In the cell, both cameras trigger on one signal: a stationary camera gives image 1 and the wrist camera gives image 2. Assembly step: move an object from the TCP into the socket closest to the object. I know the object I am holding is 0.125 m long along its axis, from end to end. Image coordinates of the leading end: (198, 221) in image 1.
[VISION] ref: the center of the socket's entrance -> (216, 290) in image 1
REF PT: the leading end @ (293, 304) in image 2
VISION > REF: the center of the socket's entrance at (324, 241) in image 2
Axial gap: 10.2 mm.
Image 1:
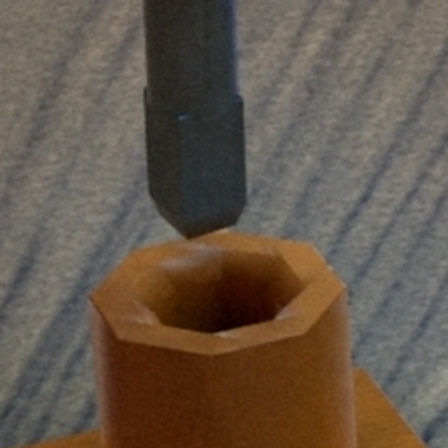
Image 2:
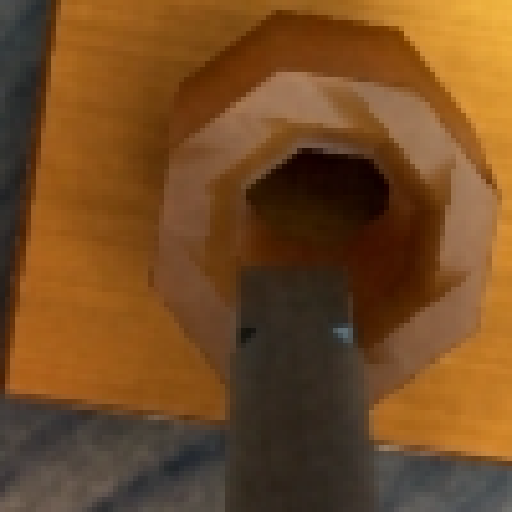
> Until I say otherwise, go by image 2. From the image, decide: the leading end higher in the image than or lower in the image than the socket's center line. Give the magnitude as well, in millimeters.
lower, 2 mm

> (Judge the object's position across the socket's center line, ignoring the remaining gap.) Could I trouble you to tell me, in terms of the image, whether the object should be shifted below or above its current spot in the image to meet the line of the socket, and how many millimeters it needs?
Above, 2 mm

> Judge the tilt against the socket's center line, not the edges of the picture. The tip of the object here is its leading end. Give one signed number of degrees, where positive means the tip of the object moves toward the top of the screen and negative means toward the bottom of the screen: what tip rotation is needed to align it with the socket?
-3.8

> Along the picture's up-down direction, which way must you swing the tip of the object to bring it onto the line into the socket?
Downward
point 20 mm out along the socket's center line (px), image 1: (204, 125)
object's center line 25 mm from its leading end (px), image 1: (190, 17)
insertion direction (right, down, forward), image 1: [0.07, 0.86, 0.51]
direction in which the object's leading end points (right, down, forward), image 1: [0.04, 0.83, 0.56]
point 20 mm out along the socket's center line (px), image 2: (331, 311)
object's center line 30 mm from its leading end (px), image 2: (299, 463)
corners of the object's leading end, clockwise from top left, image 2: (244, 260), (339, 257), (342, 348), (247, 351)
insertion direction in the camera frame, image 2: [-0.03, -0.12, 0.99]
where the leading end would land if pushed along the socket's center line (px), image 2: (291, 269)
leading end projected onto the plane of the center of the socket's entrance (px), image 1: (205, 305)

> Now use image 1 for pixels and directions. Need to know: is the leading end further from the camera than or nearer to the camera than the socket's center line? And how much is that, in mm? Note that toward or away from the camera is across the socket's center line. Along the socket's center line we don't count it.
nearer, 3 mm
